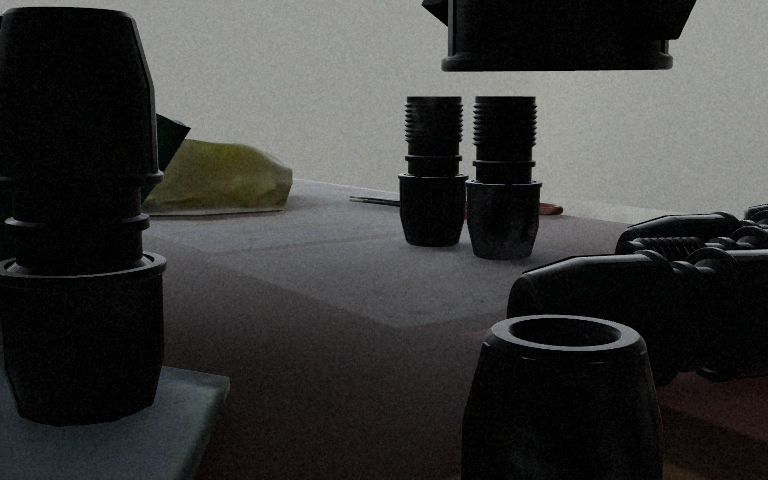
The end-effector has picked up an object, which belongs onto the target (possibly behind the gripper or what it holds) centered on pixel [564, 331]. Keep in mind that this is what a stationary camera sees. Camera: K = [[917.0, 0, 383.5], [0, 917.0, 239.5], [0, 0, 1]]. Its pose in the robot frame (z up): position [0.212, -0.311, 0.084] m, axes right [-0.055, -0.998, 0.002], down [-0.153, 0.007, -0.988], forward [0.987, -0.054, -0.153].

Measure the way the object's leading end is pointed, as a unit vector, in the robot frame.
[0.03, -0.01, -1.00]
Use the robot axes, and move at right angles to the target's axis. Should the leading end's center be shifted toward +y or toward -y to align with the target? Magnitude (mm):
-y, 4.7 mm
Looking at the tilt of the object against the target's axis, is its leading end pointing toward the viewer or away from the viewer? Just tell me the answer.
Away
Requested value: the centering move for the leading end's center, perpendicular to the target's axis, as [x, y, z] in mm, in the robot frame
[3.3, -4.7, 0.0]
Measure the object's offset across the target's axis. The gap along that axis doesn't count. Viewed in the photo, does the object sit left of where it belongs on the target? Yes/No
Yes
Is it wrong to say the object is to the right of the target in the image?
Yes
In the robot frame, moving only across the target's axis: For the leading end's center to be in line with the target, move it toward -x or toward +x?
+x
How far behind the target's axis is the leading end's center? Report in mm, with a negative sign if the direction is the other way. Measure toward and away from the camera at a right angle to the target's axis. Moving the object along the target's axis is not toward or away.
-4.3
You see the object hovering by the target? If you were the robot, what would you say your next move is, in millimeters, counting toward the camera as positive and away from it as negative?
-4.3 mm
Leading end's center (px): [554, 70]
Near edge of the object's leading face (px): [553, 71]
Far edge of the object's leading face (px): [555, 70]
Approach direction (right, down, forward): [0.00, 0.99, 0.15]
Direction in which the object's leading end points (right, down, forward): [0.01, 0.98, 0.18]
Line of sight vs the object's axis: 90°
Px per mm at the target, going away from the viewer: 1.1
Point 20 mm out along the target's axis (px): [567, 241]
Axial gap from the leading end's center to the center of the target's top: 56.4 mm
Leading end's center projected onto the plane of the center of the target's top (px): [546, 335]
